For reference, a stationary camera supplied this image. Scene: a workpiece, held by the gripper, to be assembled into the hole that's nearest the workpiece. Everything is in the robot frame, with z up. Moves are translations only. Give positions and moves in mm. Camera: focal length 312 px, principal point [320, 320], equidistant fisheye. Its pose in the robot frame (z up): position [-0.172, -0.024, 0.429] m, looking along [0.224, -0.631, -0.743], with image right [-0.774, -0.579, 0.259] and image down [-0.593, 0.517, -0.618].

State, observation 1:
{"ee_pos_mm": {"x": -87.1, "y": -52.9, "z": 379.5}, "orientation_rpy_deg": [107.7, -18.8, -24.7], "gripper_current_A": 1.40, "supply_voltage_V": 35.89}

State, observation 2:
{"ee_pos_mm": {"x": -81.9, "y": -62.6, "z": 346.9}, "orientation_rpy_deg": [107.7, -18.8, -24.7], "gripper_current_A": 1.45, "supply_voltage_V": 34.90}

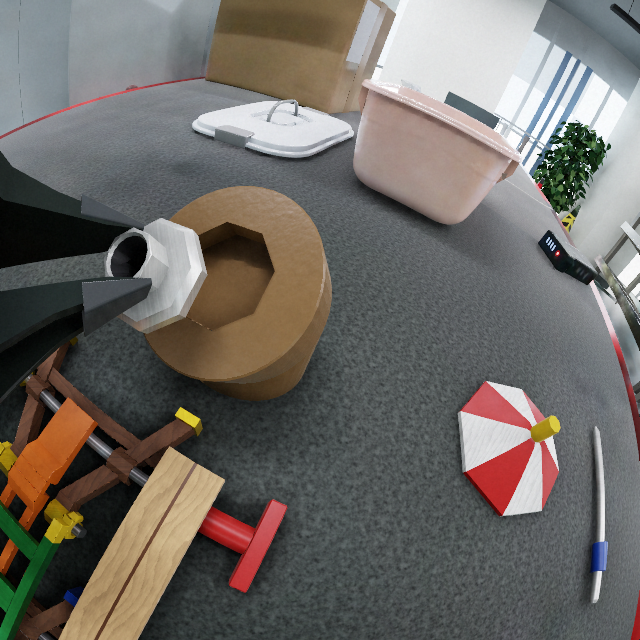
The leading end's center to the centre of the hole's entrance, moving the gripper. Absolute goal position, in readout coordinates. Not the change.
{"x": -93.2, "y": -89.5, "z": 340.4}

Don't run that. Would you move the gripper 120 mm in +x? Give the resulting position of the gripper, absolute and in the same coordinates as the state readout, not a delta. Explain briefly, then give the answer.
Now at {"x": -81.9, "y": -62.6, "z": 346.9}
Move by {"x": 120.0, "y": 0.0, "z": 0.0}
x: -81.9 + 120.0 = 38.1
y: -62.6 + 0.0 = -62.6
z: 346.9 + 0.0 = 346.9
So: {"x": 38.1, "y": -62.6, "z": 346.9}
